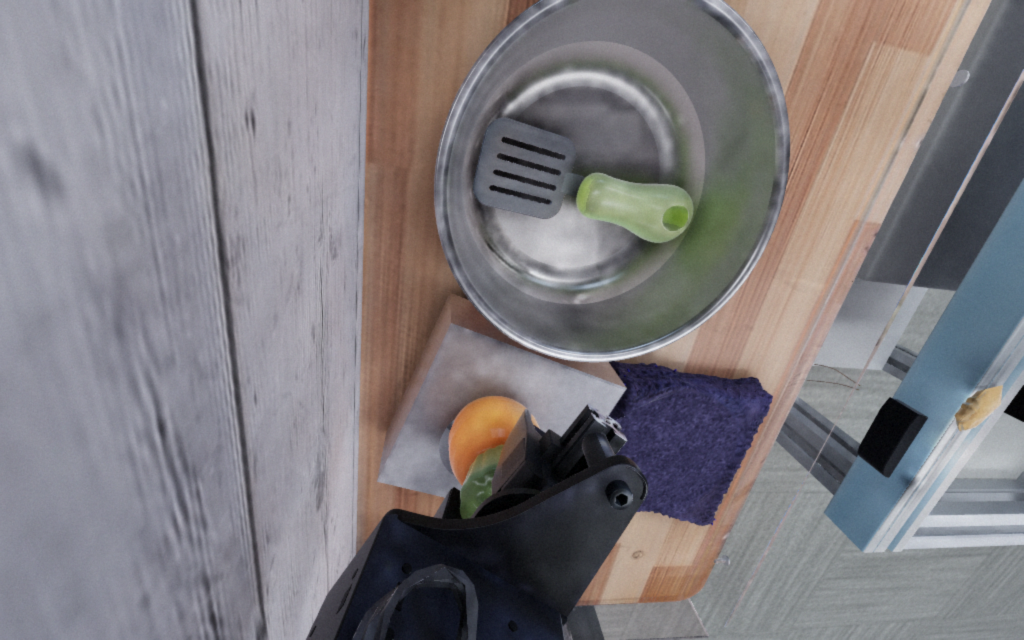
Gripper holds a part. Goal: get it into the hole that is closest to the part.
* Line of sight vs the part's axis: 32°
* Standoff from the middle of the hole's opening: 2 mm
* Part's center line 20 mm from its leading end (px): (498, 459)
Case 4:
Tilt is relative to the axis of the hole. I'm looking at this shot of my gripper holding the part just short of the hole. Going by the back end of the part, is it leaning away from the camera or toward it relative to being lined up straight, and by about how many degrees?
Toward the camera, 8°
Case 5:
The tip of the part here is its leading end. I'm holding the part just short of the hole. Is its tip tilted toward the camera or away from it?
Away from the camera.
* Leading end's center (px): (493, 432)
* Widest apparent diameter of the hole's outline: 97 px
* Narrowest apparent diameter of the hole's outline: 76 px
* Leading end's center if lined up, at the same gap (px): (488, 449)
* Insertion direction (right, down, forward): [-0.15, -0.41, 0.90]
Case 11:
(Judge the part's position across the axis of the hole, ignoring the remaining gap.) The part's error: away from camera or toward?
Toward the camera.
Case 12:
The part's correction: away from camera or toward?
Away from the camera.
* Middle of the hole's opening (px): (488, 447)
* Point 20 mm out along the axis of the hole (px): (493, 480)
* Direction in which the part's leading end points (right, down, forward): [-0.14, -0.29, 0.95]
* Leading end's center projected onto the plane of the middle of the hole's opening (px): (492, 429)
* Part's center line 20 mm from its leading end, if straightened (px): (498, 465)
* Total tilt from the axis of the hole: 8°
